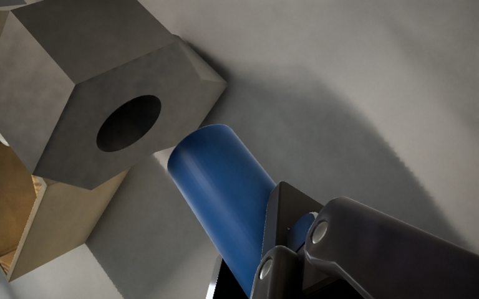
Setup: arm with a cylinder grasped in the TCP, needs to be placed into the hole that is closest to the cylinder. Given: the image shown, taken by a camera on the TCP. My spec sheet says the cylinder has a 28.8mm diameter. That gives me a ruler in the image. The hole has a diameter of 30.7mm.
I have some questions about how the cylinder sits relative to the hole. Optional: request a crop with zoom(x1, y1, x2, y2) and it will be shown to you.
zoom(50, 0, 340, 290)
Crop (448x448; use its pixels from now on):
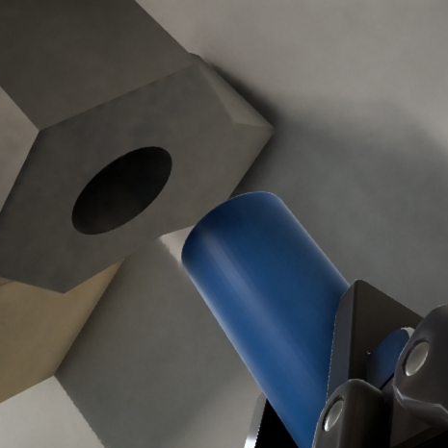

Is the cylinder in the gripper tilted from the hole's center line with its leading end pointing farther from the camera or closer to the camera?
farther

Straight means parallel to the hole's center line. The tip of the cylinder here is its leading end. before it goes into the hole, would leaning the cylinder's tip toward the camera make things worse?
no

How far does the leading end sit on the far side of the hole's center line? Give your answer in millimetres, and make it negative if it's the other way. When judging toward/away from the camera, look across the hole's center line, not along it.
-3.2
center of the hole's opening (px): [124, 192]
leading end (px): [232, 233]
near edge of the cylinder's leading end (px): [212, 205]
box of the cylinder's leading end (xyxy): [179, 188, 282, 274]
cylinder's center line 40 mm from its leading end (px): [325, 362]
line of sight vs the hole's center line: 62°
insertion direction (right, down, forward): [-0.67, -0.69, 0.27]
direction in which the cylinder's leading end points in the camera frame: [-0.54, -0.69, 0.48]
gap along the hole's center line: 29.5 mm
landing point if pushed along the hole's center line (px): [158, 154]
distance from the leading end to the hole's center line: 13.3 mm
